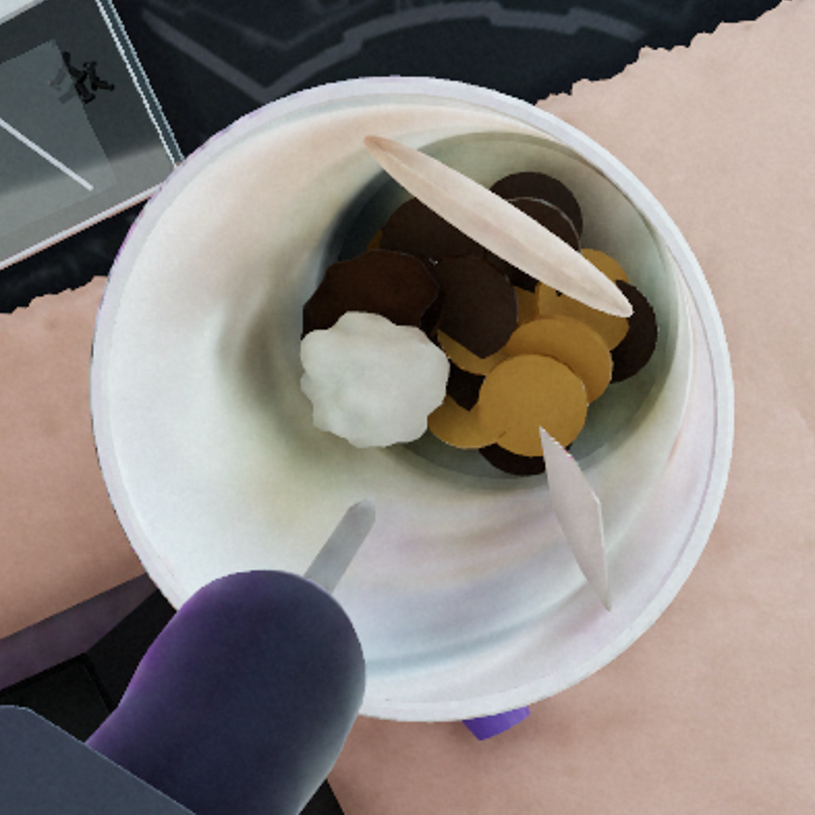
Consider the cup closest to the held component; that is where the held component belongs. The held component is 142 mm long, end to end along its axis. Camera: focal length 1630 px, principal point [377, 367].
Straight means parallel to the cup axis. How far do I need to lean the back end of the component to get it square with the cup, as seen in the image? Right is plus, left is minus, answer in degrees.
-2°
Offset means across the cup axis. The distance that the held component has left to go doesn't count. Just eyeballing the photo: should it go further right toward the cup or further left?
It should go further right.
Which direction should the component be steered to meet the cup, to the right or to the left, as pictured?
It should be steered to the right.
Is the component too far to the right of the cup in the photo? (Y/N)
N
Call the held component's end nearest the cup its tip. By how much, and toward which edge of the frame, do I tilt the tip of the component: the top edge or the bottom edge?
2° toward the bottom edge
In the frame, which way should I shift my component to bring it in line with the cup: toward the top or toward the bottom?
top
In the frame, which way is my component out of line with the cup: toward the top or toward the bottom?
bottom
